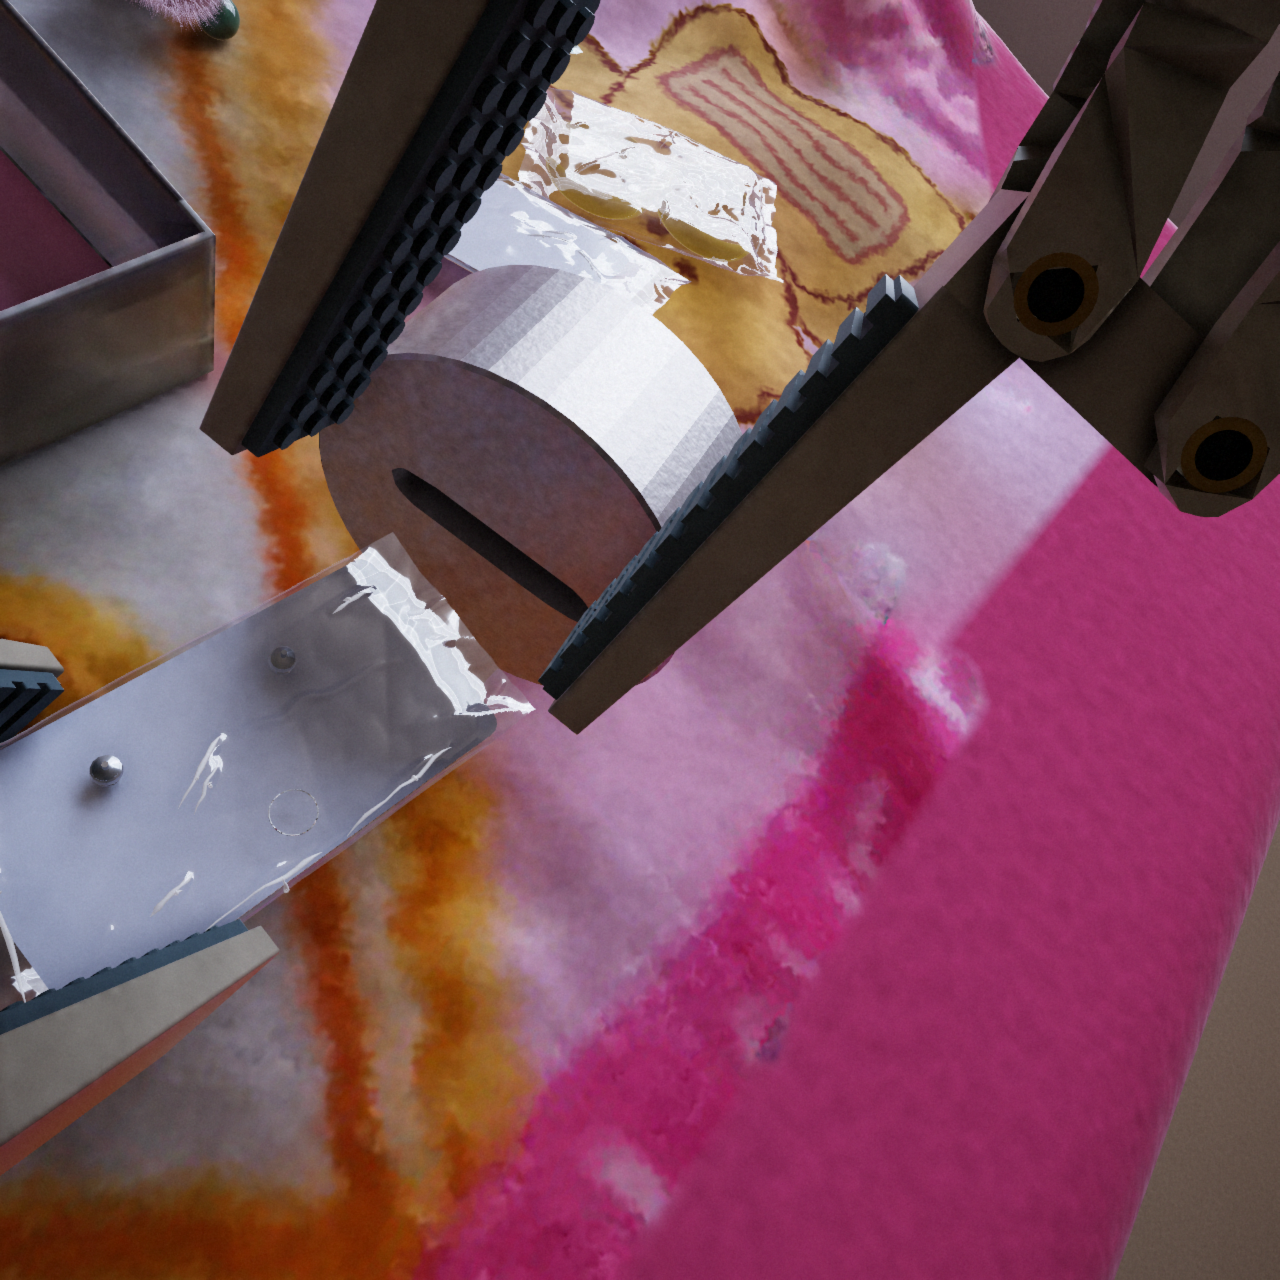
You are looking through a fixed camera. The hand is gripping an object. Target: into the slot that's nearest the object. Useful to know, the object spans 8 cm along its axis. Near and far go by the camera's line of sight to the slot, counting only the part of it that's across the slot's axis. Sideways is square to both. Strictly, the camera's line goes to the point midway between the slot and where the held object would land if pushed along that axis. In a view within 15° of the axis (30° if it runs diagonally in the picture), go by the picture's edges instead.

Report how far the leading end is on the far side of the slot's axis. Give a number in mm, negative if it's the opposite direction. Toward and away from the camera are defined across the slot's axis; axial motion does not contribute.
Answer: 10.3
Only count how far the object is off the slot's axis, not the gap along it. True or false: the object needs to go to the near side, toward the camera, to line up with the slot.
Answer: True
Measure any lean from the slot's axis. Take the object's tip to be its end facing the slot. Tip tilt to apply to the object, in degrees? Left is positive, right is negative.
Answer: +17°
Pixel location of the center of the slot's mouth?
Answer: (492, 547)
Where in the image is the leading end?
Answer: (463, 620)
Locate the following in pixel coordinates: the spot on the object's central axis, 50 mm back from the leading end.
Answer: (178, 795)
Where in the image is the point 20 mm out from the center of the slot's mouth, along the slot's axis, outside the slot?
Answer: (419, 631)
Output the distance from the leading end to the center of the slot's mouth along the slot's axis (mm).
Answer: 7.8 mm
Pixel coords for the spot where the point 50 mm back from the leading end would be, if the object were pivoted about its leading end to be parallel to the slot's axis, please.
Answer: (256, 868)
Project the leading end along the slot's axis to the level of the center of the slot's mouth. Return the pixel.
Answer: (489, 589)
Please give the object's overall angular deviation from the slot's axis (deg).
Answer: 17°
